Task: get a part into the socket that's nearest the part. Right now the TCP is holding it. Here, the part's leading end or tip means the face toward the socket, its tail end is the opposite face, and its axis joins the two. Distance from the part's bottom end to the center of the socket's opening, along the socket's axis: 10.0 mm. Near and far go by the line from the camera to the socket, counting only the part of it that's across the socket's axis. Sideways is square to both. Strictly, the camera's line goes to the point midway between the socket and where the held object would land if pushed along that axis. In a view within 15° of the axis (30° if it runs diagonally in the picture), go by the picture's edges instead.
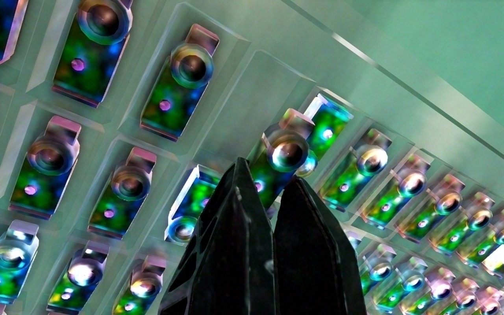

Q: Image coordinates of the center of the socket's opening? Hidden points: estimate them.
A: (252, 122)

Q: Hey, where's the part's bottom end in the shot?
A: (268, 157)

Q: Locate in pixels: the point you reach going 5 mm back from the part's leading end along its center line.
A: (272, 166)

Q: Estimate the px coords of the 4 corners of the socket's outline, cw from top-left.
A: (258, 46), (317, 82), (247, 183), (191, 160)

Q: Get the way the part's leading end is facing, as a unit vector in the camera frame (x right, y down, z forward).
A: [-0.20, -0.50, 0.84]

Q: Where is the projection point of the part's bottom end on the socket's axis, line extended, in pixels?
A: (259, 137)

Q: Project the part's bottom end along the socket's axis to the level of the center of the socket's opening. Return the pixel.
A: (261, 142)

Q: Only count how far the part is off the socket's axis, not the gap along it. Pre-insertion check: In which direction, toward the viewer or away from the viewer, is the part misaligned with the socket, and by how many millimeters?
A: Away from the viewer, 7.7 mm

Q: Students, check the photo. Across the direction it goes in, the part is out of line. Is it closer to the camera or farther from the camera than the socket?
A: Farther

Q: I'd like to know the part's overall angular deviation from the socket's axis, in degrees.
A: 0 deg

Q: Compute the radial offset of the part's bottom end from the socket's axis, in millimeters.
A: 7.7 mm
